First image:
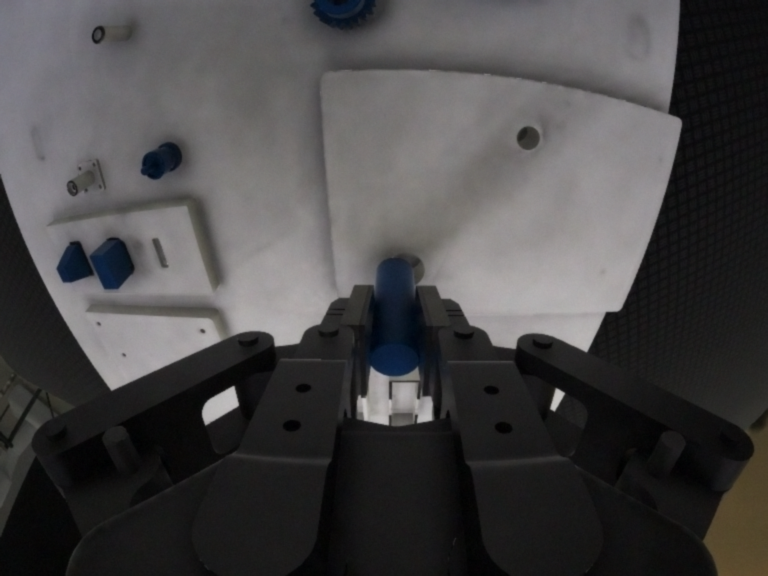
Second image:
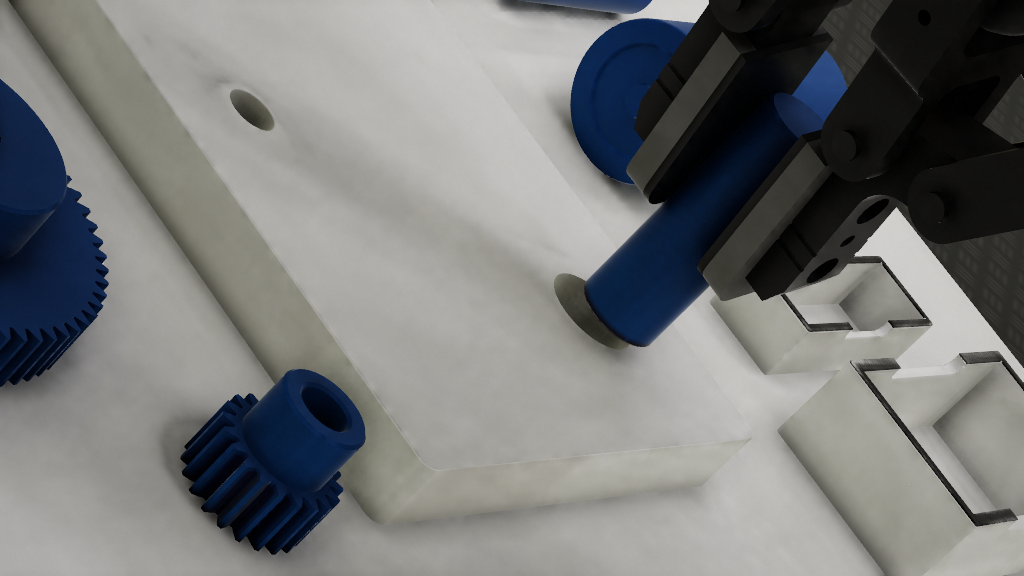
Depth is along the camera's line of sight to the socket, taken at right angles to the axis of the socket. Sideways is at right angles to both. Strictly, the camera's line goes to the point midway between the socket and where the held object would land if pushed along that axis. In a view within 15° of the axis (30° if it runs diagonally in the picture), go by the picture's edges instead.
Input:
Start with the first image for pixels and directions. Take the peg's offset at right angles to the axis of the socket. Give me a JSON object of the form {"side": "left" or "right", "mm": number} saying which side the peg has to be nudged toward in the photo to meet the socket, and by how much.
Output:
{"side": "right", "mm": 4.1}

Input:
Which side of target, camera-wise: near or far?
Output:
Near.

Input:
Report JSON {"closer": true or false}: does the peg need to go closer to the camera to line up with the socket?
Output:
{"closer": false}
